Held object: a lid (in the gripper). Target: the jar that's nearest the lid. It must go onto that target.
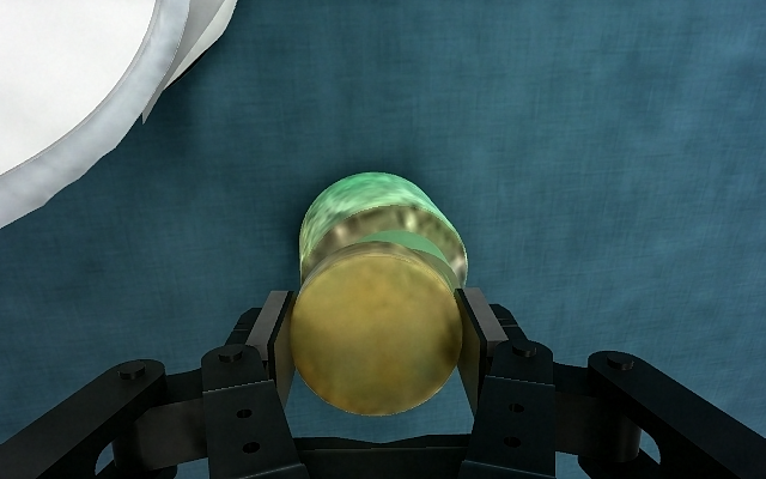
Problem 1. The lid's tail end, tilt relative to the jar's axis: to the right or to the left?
Left
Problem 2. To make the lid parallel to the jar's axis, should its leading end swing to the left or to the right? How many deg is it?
Left, 5.3°
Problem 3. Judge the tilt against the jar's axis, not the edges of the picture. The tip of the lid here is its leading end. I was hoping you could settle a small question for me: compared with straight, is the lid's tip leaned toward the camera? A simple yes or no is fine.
No
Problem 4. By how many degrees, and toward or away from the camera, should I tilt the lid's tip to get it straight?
14.7 degrees, toward the camera.
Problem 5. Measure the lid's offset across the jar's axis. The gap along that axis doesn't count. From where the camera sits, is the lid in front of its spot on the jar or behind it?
in front
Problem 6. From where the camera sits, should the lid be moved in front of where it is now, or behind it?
behind
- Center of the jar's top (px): (397, 308)
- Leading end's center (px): (375, 318)
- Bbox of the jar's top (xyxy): [330, 248, 462, 362]
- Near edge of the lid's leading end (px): (351, 244)
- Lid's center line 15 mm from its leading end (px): (375, 339)
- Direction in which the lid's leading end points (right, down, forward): [-0.02, -0.24, 0.97]
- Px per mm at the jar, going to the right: 3.2
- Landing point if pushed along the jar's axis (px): (370, 302)
